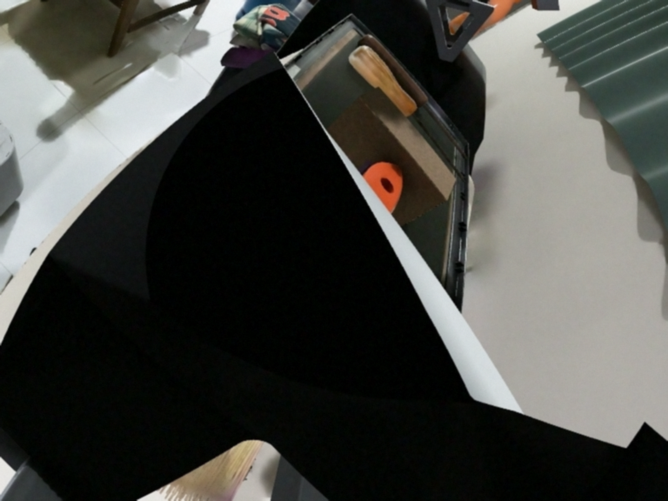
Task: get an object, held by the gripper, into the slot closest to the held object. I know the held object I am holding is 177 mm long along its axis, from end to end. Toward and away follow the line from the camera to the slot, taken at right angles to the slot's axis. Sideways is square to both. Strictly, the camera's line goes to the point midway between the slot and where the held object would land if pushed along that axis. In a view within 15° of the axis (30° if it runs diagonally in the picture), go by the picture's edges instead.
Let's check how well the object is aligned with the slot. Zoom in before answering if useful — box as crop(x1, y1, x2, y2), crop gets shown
crop(340, 120, 460, 240)
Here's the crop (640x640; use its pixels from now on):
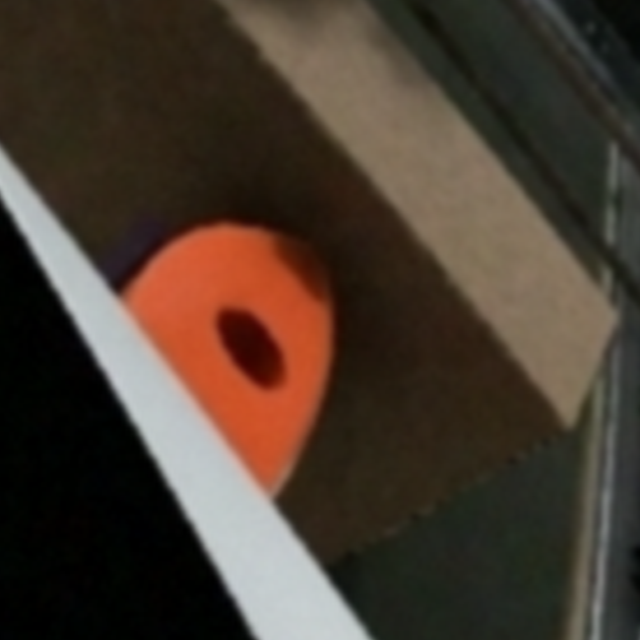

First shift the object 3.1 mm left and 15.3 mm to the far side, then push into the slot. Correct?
Yes. It's already straight, so go ahead.
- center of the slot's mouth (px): (198, 344)
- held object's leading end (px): (296, 271)
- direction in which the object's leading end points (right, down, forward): [0.49, -0.58, 0.65]
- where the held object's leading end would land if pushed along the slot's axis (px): (297, 271)
